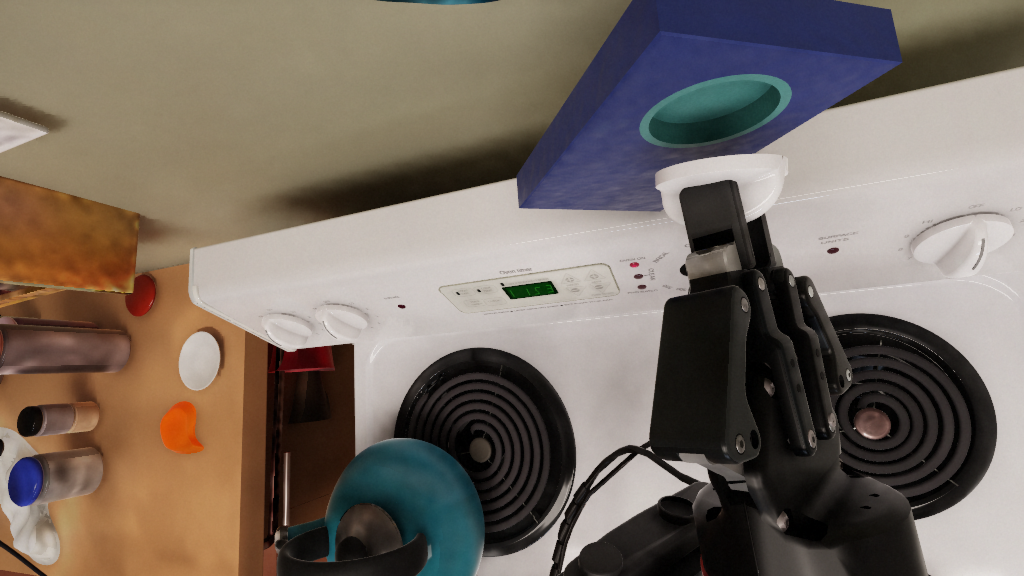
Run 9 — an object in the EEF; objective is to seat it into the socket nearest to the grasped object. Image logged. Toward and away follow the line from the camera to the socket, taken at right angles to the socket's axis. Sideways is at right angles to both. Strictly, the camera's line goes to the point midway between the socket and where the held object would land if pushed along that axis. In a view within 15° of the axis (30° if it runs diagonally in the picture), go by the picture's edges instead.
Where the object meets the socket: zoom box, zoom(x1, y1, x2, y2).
zoom(600, 20, 840, 260)
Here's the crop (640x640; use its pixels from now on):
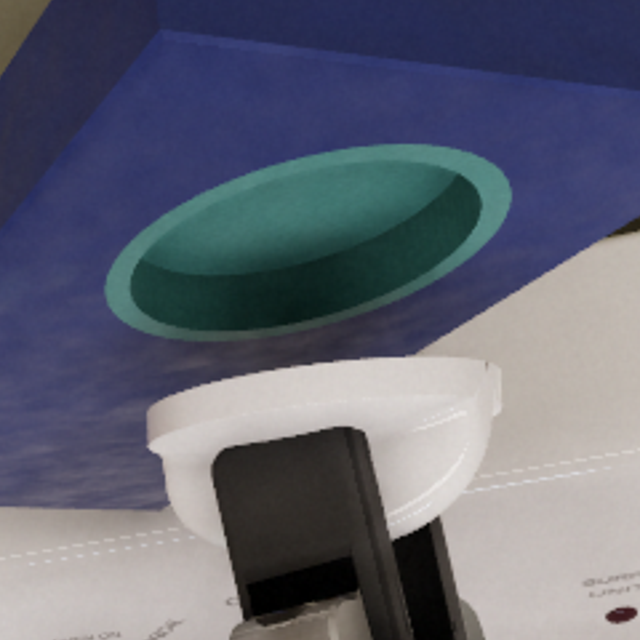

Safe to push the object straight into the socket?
No. Swing the object's rear end 6° right and 10° toward the camera, pivoting on its leading end. Then guide it straight in.

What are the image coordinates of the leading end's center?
(315, 396)

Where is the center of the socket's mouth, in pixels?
(298, 256)

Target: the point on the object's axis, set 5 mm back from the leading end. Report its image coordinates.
(316, 428)

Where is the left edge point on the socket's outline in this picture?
(131, 298)

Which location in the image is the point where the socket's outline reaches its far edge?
(307, 320)

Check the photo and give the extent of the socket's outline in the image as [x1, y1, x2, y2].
[129, 161, 481, 330]

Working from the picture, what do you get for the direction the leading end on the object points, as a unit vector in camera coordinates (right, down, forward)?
[-0.05, -1.00, -0.03]

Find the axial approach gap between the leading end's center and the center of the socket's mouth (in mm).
24 mm

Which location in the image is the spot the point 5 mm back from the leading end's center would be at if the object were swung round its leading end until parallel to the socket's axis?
(319, 426)

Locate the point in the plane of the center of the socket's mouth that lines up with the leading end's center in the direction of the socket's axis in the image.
(294, 255)

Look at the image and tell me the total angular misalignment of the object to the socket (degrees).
11°
